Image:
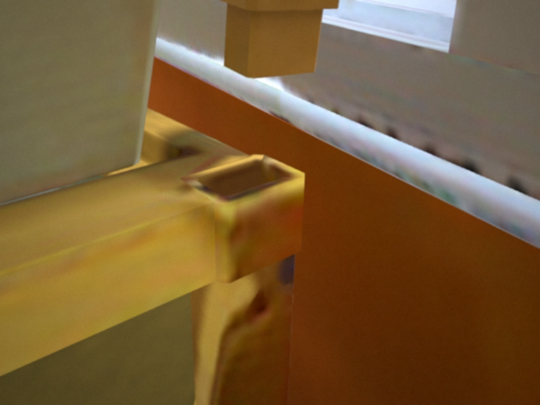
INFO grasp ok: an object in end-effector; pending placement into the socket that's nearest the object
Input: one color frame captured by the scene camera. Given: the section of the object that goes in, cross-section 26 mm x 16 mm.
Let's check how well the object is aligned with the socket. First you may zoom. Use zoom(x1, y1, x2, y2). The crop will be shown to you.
zoom(110, 0, 380, 270)
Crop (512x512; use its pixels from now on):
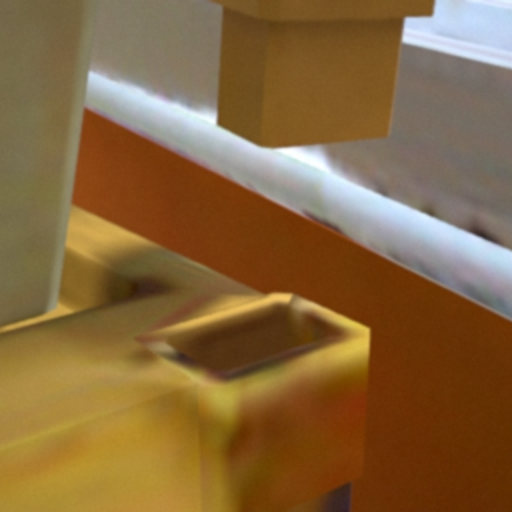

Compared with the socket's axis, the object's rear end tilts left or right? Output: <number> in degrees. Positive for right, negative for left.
+4

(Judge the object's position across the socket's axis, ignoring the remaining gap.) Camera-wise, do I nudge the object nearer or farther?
nearer

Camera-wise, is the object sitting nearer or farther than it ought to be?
farther

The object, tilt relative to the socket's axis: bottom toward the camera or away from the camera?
Away

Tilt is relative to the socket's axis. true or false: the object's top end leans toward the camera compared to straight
true

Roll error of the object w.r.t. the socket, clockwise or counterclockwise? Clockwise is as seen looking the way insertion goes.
Clockwise

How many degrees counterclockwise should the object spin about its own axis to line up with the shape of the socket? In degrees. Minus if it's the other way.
+5

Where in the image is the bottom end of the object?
(304, 129)

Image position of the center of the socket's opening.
(252, 335)

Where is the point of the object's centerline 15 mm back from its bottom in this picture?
(313, 35)

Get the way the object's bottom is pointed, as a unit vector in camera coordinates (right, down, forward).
[-0.09, 0.88, 0.47]

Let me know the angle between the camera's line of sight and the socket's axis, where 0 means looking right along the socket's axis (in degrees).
66°

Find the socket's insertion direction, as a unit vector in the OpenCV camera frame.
[-0.02, 0.89, 0.45]

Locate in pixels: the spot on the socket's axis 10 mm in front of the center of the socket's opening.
(252, 281)

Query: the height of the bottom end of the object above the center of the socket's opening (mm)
33.9 mm

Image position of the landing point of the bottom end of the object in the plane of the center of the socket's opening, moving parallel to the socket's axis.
(300, 320)

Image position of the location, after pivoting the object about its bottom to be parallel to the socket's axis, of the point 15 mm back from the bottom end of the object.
(306, 34)
